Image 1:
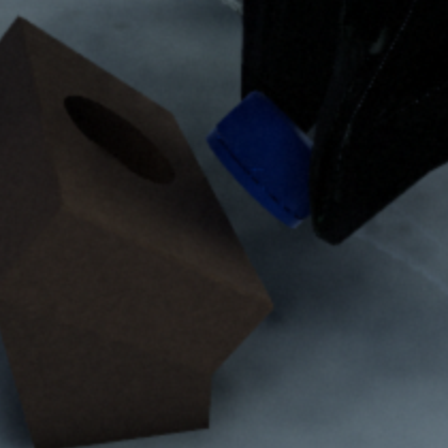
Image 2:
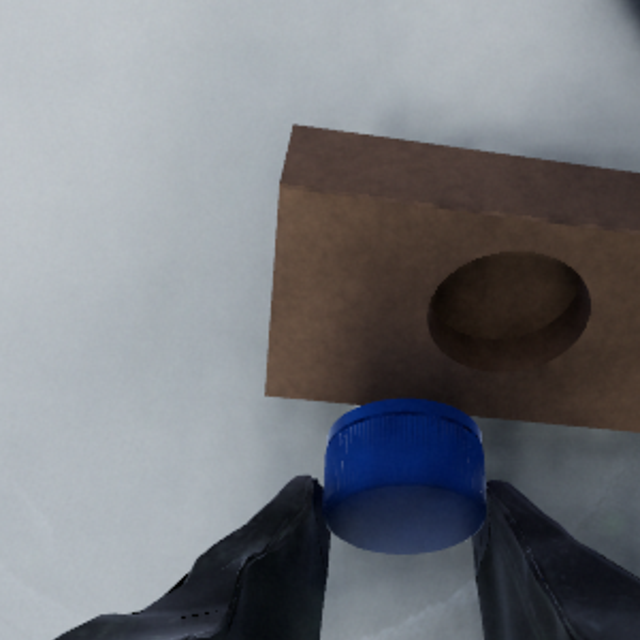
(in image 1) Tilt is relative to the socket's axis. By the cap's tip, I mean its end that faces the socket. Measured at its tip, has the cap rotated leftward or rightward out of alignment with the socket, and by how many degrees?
Leftward, 5.2°
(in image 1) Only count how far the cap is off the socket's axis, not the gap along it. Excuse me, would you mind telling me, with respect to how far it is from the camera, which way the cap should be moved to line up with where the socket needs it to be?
Farther from the camera
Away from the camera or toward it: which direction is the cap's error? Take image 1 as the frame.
Toward the camera.
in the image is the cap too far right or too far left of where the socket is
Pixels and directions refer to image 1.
too far right
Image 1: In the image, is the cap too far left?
No
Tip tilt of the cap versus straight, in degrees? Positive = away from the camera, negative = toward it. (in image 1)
-4.4°
